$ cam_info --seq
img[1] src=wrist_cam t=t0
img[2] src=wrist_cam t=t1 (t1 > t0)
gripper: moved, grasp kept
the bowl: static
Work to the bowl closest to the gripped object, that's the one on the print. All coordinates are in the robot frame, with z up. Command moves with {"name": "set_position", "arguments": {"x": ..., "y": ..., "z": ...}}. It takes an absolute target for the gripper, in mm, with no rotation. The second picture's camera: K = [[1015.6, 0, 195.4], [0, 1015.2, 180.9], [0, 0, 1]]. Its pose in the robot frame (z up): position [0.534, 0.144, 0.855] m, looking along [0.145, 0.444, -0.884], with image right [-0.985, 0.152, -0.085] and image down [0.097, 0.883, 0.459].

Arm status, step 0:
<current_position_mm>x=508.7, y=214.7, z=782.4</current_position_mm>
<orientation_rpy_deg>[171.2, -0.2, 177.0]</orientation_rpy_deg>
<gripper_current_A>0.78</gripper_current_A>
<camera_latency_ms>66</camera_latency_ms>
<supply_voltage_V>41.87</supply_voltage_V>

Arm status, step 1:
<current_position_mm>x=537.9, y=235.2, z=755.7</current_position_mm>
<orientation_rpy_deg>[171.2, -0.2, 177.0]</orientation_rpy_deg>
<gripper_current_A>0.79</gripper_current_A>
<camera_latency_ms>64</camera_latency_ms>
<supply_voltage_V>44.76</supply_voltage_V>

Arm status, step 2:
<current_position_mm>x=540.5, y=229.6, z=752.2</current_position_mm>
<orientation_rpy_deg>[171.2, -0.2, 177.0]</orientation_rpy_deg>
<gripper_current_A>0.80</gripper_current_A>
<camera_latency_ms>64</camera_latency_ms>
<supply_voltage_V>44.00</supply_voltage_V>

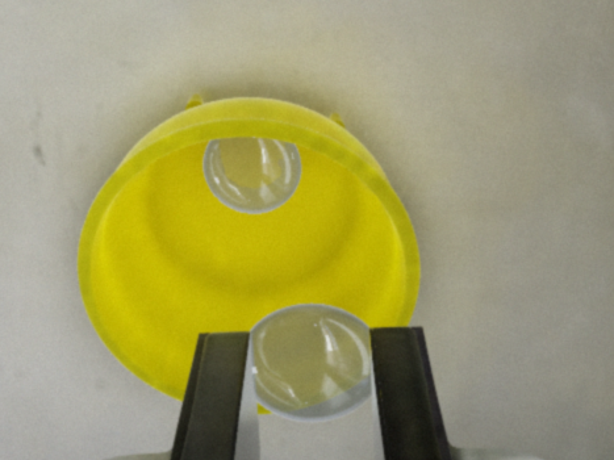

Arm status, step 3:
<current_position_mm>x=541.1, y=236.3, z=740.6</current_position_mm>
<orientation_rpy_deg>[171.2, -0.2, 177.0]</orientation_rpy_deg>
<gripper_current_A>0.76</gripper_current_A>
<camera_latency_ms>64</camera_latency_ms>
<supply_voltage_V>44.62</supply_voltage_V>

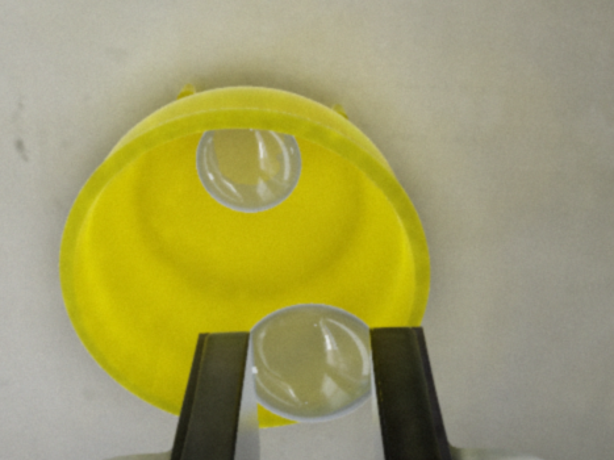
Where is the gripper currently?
x=541.1, y=236.3, z=740.6
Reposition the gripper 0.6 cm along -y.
{"name": "set_position", "arguments": {"x": 541.1, "y": 230.3, "z": 740.6}}
